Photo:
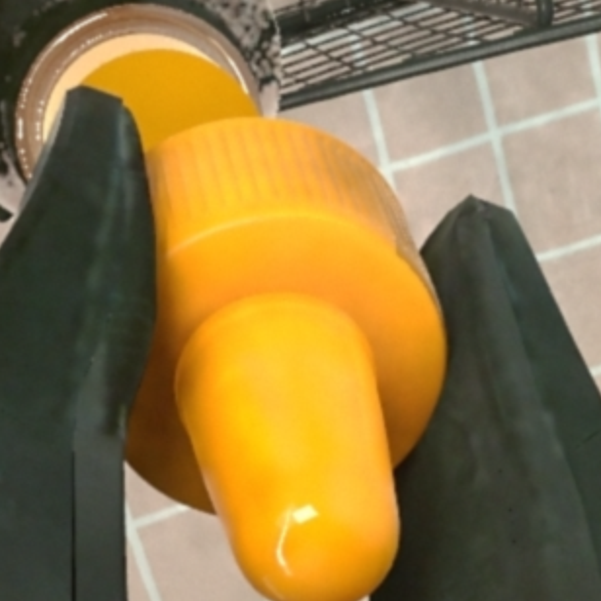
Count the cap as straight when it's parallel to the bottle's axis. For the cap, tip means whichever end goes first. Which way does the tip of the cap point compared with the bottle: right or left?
Right

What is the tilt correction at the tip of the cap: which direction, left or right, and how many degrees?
Left, 3°

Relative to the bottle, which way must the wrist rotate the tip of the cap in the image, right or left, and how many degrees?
Left, 3 degrees

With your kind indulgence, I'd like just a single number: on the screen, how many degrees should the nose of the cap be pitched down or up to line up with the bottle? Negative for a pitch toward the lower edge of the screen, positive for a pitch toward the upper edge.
-10°

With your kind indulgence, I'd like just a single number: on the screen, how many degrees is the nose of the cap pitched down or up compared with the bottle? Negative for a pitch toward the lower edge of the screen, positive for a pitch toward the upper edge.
+10°

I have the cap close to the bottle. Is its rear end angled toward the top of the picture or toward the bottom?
Bottom

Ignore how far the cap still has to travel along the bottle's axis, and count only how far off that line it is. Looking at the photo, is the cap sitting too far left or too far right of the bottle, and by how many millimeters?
Too far right, 4.3 mm

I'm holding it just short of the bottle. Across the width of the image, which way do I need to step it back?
To the left.

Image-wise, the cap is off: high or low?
Low

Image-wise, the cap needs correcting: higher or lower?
Higher
